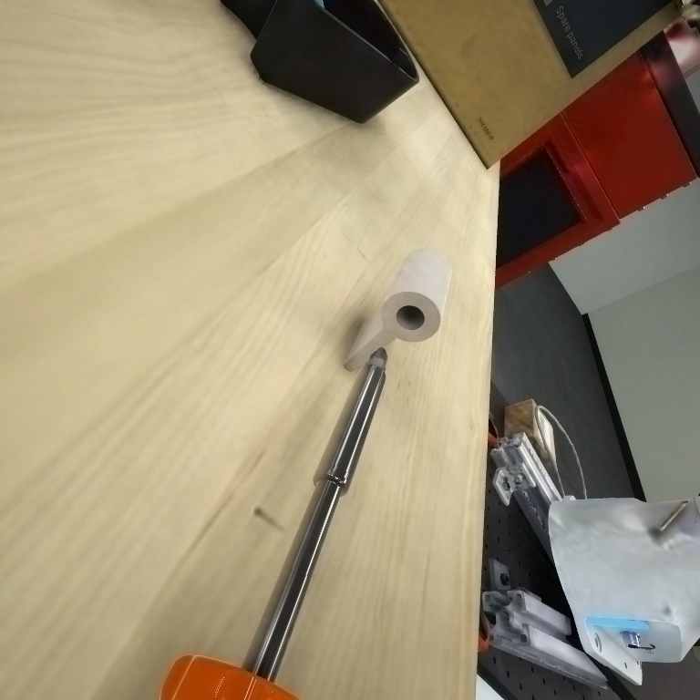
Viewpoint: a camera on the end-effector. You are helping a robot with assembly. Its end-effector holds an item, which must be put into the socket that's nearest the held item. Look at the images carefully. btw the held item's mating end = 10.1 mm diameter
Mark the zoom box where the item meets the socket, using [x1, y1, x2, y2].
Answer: [310, 260, 490, 440]
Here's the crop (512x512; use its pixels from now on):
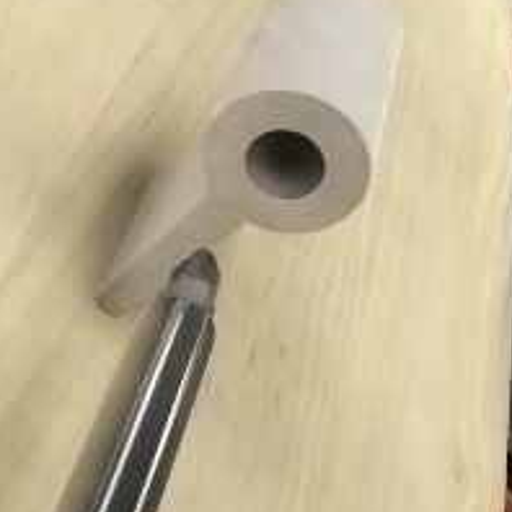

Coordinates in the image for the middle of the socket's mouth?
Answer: (284, 165)

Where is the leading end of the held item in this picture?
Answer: (204, 255)

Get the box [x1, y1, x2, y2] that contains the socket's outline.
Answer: [244, 129, 325, 199]

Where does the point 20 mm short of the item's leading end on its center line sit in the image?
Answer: (167, 352)

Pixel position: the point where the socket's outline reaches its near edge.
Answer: (297, 132)

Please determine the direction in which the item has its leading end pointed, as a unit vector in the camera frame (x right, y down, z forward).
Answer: [0.29, -0.59, 0.75]

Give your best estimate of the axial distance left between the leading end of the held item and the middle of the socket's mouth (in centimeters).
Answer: 2.78

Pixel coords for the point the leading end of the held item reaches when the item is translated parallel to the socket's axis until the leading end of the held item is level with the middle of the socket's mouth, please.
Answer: (246, 149)

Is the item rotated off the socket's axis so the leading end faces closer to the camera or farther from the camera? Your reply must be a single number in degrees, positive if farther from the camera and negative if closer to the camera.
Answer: -0.1

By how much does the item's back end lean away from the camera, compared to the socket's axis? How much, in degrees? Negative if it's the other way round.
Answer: +0.1

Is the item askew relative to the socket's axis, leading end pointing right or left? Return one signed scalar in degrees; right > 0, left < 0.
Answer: -0.3

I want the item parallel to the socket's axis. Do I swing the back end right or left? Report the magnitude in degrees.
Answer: 0.3 degrees left

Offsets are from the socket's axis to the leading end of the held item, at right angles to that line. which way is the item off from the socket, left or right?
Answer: left
